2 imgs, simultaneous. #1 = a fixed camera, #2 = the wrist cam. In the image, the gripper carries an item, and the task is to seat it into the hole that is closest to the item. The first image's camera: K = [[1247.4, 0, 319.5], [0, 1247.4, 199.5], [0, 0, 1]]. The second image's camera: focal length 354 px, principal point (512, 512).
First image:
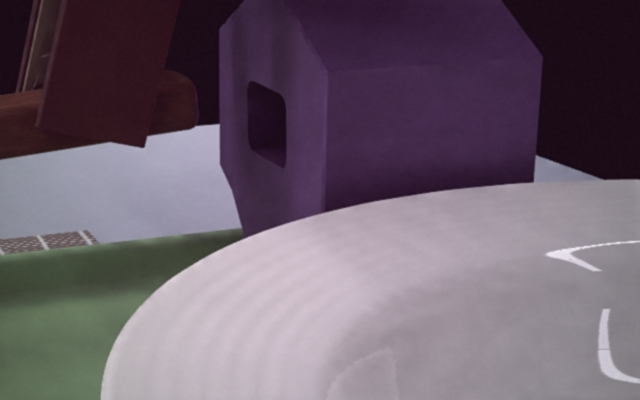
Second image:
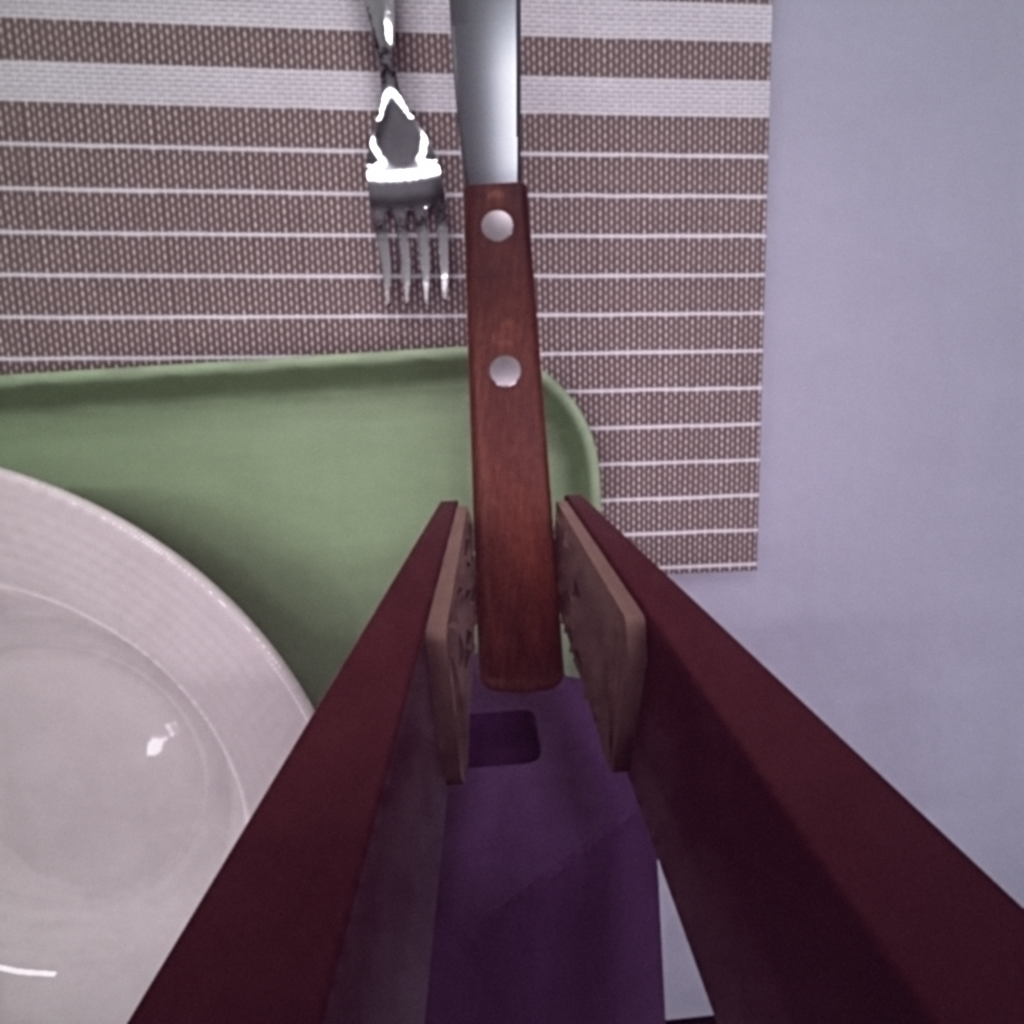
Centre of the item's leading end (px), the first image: (192, 96)
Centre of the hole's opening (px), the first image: (266, 123)
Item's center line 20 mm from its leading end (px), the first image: (108, 110)
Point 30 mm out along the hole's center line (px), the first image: (141, 134)
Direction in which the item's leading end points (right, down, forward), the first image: [0.91, -0.18, 0.37]
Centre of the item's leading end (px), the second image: (522, 685)
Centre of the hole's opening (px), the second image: (488, 736)
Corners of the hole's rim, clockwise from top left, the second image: (444, 715), (536, 708), (542, 762), (428, 771)
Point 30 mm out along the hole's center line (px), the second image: (476, 607)
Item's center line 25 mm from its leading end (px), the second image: (515, 563)
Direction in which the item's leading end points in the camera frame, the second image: [0.05, 1.00, 0.00]
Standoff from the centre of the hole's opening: 14.9 mm
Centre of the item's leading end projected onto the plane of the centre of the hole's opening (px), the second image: (527, 752)
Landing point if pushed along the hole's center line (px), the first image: (252, 92)
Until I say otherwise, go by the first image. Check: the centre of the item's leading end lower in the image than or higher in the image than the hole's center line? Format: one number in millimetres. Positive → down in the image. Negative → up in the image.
-7.5
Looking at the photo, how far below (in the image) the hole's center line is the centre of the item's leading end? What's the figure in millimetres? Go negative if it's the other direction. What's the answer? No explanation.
-7.5
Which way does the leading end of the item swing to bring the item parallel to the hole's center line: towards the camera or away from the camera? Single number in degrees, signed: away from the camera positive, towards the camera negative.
3
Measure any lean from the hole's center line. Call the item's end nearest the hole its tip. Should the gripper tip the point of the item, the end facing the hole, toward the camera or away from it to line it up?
Away from it
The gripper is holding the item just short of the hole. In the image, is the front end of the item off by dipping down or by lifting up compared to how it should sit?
up
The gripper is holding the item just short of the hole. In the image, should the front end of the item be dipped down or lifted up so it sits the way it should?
down
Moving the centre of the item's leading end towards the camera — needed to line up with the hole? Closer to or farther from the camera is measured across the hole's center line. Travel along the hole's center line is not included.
Yes
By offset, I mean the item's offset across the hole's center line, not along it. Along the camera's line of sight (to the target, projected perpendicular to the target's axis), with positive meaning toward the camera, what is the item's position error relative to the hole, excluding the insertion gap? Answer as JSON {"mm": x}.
{"mm": -7.1}
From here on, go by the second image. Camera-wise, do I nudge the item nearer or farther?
farther
